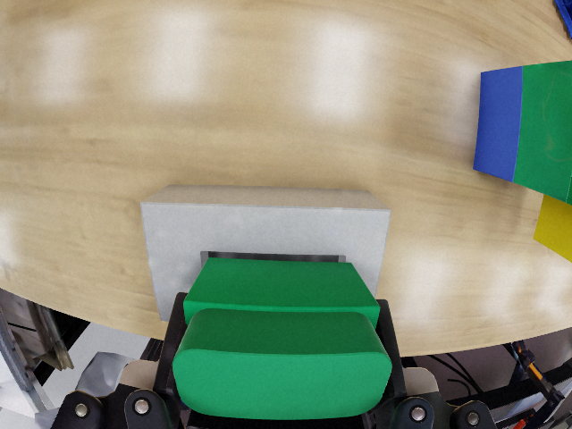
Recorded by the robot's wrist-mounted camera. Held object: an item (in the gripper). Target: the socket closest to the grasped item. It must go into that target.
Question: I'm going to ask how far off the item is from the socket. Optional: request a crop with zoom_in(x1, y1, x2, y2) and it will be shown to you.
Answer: zoom_in(140, 129, 440, 429)
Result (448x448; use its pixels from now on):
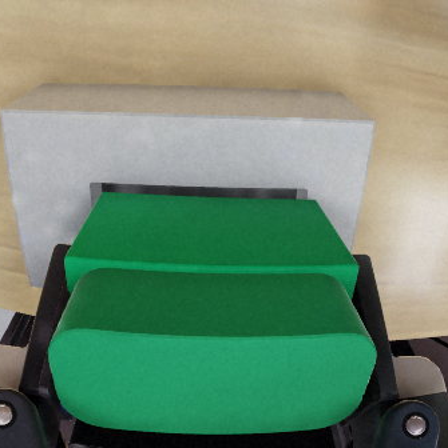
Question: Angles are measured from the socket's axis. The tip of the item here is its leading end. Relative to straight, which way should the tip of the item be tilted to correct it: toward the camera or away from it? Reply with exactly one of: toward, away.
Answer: toward
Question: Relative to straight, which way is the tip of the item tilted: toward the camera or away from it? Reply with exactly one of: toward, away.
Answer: away
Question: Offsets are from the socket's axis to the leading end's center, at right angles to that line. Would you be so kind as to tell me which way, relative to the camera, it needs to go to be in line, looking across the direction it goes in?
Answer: Away from the camera
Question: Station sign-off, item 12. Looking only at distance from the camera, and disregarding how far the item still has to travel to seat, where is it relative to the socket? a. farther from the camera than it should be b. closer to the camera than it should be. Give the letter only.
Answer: b
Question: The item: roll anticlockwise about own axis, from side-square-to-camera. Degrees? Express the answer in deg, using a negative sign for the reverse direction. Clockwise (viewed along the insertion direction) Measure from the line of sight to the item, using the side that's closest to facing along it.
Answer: -4
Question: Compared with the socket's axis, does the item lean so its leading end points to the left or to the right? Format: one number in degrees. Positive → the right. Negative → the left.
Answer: -1
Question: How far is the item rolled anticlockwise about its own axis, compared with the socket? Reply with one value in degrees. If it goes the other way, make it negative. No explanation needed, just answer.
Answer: -1
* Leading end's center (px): [207, 244]
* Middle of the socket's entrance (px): [197, 235]
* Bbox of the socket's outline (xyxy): [89, 181, 308, 278]
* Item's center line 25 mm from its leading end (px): [209, 292]
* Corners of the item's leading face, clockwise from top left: [100, 191], [317, 199], [303, 287], [105, 281]
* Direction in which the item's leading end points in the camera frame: [-0.04, -0.23, 0.97]
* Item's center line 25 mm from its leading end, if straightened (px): [207, 299]
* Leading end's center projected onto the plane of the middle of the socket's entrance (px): [207, 232]
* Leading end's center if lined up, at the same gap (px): [196, 247]
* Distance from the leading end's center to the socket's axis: 3 mm
